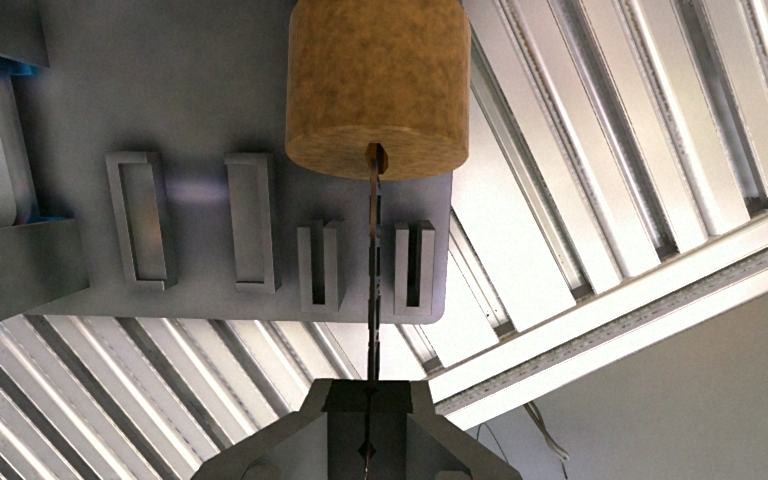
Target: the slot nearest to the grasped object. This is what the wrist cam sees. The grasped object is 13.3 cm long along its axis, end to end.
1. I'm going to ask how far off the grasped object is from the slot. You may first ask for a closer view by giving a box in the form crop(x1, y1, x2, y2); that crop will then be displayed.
crop(150, 70, 490, 410)
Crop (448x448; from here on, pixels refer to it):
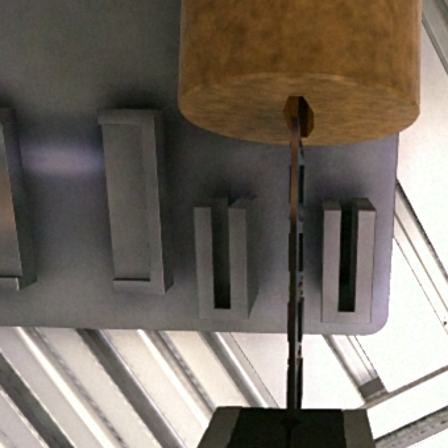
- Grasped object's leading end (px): (298, 136)
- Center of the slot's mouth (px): (299, 120)
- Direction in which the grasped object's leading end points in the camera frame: [0.01, -1.00, 0.05]
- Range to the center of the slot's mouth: 9.9 cm
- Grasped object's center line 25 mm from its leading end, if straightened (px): (295, 242)
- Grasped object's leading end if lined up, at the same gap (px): (299, 133)
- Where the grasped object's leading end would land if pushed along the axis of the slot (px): (298, 123)
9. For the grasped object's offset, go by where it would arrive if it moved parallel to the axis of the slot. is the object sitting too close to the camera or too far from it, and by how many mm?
too far from the camera, 3 mm
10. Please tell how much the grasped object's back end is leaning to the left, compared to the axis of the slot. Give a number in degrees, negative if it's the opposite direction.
-1
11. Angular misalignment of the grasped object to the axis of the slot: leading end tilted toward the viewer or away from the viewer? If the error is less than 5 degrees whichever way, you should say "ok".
ok
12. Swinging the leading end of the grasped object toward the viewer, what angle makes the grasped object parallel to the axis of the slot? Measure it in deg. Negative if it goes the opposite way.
+1
